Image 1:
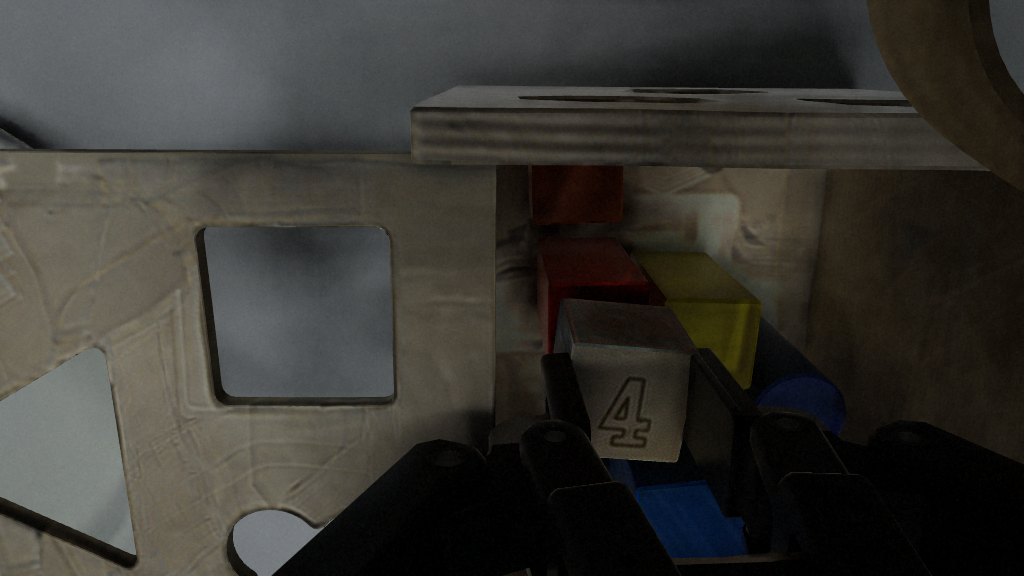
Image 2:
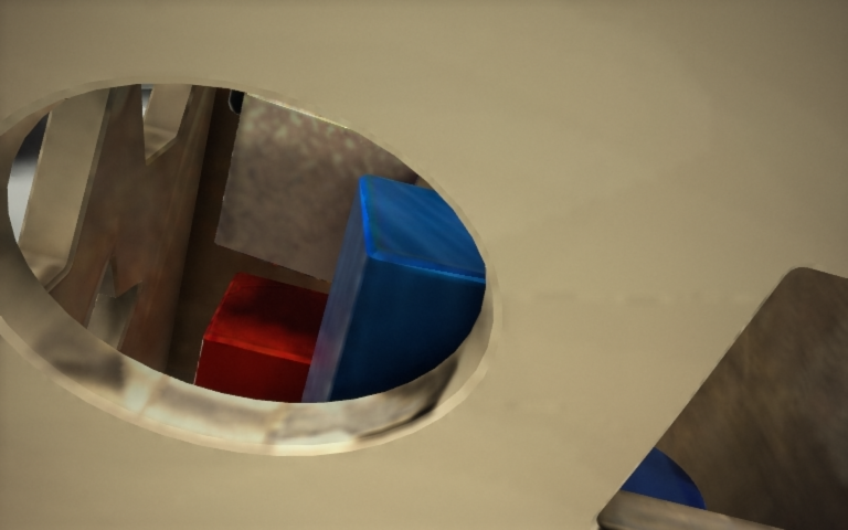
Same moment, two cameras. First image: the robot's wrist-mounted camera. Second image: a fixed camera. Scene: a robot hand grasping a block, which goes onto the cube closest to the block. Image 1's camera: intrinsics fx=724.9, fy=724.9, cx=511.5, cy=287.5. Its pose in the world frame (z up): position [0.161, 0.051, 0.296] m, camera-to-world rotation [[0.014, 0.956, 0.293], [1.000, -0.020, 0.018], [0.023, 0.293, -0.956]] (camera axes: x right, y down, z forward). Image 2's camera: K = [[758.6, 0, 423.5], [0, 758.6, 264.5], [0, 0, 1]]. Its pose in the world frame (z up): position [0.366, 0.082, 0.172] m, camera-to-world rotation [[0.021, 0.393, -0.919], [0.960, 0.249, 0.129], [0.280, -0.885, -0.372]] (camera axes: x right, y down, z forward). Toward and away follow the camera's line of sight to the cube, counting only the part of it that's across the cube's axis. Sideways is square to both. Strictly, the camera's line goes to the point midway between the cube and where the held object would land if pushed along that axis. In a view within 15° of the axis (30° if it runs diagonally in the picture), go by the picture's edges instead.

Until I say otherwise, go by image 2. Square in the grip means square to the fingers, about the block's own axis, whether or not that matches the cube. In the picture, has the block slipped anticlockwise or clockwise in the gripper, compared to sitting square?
clockwise
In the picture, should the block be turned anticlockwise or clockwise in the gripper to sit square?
anticlockwise
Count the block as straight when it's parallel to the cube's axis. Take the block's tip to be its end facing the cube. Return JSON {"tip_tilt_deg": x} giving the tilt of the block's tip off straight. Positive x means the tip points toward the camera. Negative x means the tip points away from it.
{"tip_tilt_deg": -4}
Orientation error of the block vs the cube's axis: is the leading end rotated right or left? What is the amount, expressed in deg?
left, 1°
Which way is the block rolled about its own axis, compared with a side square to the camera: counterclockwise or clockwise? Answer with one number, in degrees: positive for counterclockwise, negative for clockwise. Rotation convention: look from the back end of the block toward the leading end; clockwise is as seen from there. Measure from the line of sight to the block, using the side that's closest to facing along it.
-7
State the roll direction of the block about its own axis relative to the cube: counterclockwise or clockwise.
clockwise
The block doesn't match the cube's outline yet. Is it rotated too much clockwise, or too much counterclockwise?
It's rotated too much clockwise.
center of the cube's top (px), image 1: [598, 330]
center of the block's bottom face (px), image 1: [607, 352]
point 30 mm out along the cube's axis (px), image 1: [614, 373]
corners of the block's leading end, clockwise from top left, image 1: [560, 296], [671, 306], [652, 404], [546, 397]
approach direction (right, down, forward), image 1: [-0.02, -0.29, 0.96]
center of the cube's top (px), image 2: [294, 317]
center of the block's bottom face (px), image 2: [315, 240]
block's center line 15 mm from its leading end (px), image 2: [335, 166]
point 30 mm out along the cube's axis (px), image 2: [330, 173]
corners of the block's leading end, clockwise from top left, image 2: [264, 189], [401, 235], [377, 301], [211, 246]
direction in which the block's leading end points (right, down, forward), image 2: [-0.30, 0.85, 0.43]
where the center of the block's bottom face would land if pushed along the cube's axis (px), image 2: [296, 317]
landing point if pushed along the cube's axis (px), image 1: [599, 330]
